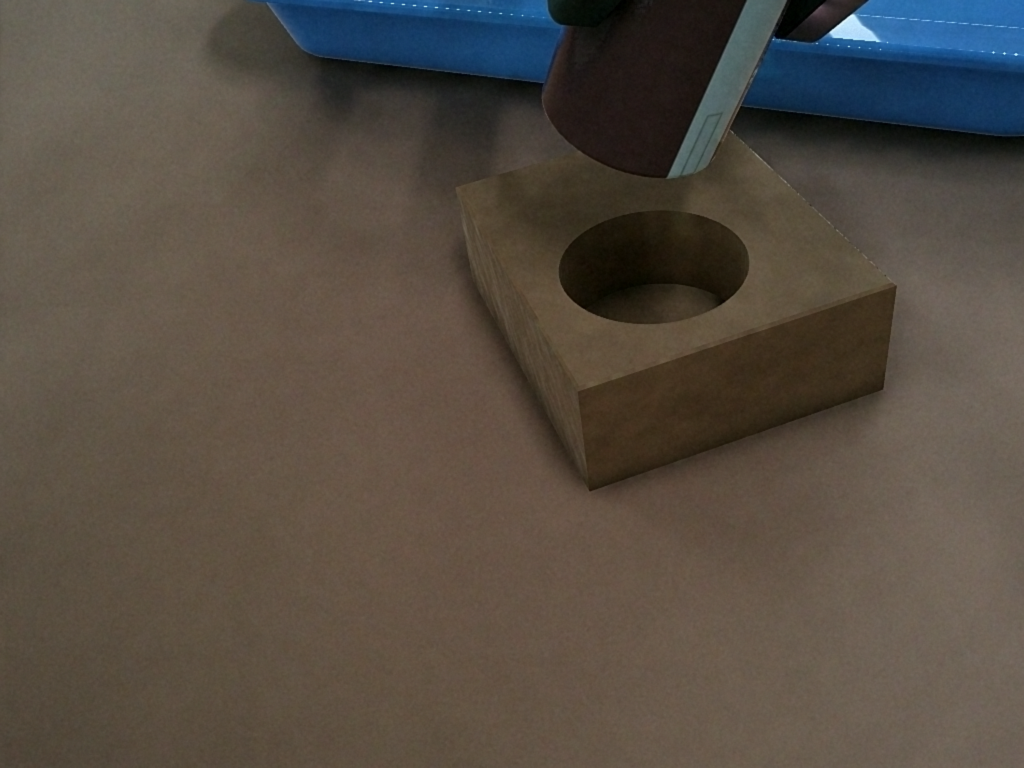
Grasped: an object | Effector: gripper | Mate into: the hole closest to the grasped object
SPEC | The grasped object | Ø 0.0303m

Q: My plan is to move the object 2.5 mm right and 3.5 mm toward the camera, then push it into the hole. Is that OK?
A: No. Tilt the object's rear end 22° left and 5° away from the camera, pivoting on its bottom. Then make that move, and guide it straight in.

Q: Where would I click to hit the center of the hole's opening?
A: (652, 263)

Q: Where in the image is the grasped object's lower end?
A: (629, 121)

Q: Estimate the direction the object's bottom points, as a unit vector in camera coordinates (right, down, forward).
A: [-0.25, 0.64, 0.73]

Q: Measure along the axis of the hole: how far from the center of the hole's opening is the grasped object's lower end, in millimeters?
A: 26.4 mm

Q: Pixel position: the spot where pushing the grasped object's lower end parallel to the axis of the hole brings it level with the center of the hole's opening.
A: (637, 253)

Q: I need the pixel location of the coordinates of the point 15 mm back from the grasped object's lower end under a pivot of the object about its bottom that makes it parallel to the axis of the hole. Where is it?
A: (623, 33)
